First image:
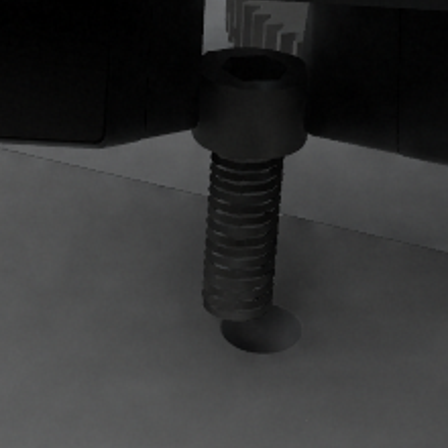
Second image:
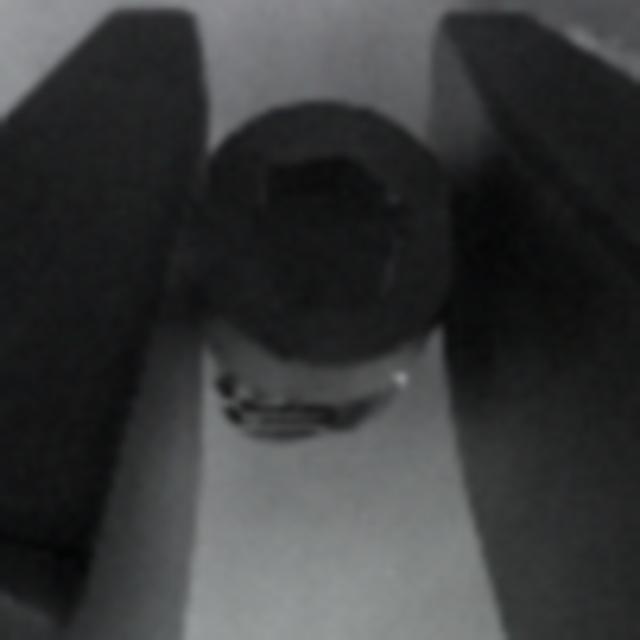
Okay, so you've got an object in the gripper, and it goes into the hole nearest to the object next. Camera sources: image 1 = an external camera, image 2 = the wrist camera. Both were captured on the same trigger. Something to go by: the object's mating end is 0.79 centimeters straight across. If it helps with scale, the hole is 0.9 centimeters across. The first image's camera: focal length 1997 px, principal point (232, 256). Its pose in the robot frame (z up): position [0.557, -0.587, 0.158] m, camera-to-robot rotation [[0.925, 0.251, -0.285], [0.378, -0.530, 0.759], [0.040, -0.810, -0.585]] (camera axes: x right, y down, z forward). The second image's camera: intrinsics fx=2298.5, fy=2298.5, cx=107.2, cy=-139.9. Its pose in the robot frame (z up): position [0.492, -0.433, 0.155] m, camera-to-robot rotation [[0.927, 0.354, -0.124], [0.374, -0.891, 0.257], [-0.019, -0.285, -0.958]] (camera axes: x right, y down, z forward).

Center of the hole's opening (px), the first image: (261, 327)
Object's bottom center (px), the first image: (236, 303)
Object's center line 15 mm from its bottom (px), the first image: (245, 181)
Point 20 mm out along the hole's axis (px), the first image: (270, 180)
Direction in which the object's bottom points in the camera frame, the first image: [-0.06, 0.89, 0.46]
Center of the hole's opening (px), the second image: (328, 348)
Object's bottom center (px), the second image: (280, 372)
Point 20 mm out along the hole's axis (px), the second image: (357, 315)
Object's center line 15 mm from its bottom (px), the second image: (302, 304)
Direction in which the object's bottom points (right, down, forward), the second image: [0.00, 0.43, 0.90]
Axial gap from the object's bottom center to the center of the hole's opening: 4.5 mm
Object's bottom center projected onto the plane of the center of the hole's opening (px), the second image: (276, 378)
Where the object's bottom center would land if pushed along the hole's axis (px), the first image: (234, 335)

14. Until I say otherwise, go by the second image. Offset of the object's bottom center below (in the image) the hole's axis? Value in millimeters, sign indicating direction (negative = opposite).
1.7

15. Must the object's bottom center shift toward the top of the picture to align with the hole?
Yes

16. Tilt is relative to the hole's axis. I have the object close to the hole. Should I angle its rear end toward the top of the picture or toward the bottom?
Bottom

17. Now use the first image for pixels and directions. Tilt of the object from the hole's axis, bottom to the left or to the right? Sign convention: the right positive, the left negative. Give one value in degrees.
-1
